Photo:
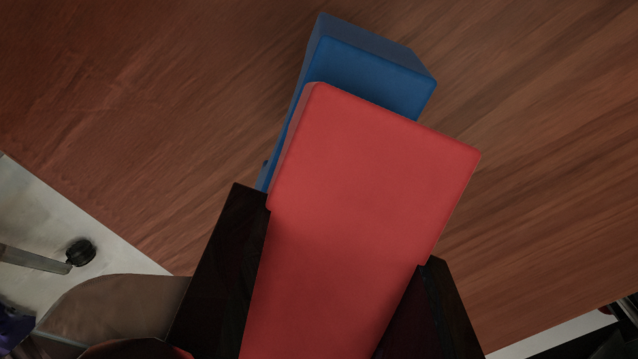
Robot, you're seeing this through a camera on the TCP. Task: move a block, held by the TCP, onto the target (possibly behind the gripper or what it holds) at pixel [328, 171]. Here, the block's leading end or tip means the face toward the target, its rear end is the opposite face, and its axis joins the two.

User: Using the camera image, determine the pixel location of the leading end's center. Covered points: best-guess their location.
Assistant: [315, 225]
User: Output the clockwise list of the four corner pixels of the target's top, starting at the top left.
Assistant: [320, 33], [440, 82], [334, 267], [241, 239]
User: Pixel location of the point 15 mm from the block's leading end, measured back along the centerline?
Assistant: [320, 249]
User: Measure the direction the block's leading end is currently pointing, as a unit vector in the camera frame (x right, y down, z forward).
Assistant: [-0.05, -0.27, 0.96]
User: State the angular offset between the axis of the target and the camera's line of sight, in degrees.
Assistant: 30
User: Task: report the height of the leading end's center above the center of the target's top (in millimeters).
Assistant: 12.8
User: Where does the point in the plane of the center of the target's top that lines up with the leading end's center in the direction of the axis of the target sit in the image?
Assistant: [314, 195]
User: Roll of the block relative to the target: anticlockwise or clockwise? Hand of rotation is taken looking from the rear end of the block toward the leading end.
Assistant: Clockwise
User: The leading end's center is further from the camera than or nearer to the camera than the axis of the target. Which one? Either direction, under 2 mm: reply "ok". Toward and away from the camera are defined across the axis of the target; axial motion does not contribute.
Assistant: Further
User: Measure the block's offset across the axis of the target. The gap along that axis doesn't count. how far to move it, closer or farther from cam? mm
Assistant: closer, 7.4 mm
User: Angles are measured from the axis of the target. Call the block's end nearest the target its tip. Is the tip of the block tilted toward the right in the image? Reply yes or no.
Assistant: no
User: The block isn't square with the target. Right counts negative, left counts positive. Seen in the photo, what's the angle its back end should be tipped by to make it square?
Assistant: 5°
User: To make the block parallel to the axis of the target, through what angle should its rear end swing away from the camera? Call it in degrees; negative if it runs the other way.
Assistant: 18
